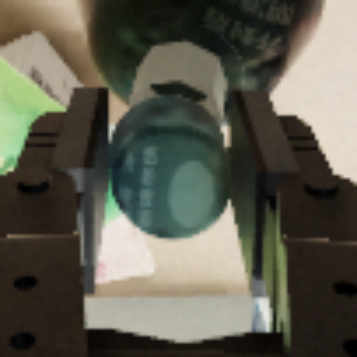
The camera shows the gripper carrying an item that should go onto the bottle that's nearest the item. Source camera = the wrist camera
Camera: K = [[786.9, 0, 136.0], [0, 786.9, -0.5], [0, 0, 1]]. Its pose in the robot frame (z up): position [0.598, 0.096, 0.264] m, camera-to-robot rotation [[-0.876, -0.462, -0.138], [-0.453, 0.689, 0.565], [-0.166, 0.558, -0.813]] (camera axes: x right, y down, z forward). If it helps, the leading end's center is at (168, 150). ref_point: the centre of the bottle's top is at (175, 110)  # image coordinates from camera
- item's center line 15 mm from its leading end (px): (171, 185)
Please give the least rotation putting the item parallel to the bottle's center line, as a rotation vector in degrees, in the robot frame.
[-22, -2, 0]
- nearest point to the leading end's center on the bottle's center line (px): (169, 144)
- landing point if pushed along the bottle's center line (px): (174, 117)
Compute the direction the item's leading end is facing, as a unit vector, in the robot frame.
[-0.03, 0.38, -0.92]
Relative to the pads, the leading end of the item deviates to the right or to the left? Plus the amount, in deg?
left, 1.0 degrees
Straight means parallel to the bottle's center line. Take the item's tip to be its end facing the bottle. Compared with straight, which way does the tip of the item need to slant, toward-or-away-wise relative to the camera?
Toward the camera
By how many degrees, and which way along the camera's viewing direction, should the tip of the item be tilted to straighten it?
21.5° toward the camera
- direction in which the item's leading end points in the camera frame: [0.00, -0.24, 0.97]
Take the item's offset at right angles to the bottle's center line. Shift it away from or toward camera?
Toward
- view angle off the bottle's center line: 42.7 degrees
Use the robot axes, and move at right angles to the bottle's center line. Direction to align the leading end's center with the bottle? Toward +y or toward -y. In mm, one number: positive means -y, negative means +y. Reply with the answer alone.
1.6
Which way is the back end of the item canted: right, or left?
It's canted right.
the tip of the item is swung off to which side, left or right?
left
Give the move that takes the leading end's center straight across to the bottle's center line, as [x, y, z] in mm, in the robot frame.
[0.7, -1.6, 0.0]
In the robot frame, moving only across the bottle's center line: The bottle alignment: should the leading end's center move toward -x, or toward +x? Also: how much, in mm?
+x, 0.7 mm
